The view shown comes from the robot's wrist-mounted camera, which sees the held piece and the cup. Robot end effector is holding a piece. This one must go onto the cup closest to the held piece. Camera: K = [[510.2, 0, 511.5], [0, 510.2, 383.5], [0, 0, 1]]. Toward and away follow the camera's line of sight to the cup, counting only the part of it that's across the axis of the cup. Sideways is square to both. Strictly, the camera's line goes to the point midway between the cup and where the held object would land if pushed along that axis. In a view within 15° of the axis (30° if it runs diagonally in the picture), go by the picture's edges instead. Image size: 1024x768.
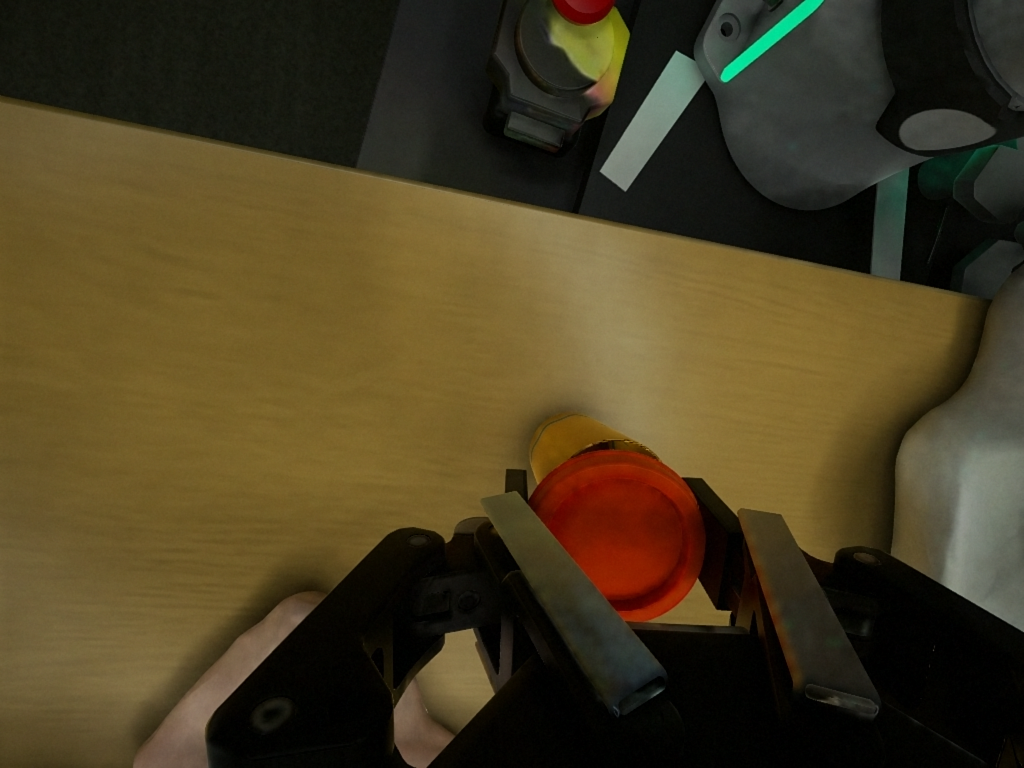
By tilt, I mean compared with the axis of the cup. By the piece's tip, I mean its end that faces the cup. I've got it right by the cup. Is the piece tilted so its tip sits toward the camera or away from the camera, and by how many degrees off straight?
Tip away from the camera, 6°
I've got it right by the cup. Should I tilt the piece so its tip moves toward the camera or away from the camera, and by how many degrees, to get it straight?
Tip toward the camera, 6°
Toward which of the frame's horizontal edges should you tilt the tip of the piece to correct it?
Toward the bottom edge
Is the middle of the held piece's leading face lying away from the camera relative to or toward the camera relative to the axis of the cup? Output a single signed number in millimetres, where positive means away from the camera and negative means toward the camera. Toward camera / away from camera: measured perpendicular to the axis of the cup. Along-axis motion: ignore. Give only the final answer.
-8
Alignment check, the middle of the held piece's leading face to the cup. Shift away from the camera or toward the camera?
away
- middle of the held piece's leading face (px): [611, 534]
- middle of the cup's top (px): [613, 501]
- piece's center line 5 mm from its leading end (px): [614, 543]
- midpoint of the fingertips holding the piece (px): [599, 498]
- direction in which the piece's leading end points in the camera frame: [-0.03, -0.19, 0.98]
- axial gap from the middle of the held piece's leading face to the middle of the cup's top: 25 mm
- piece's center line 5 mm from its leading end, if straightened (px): [618, 541]
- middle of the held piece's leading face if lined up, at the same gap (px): [647, 531]
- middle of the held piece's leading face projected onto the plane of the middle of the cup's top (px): [581, 503]
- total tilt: 12°
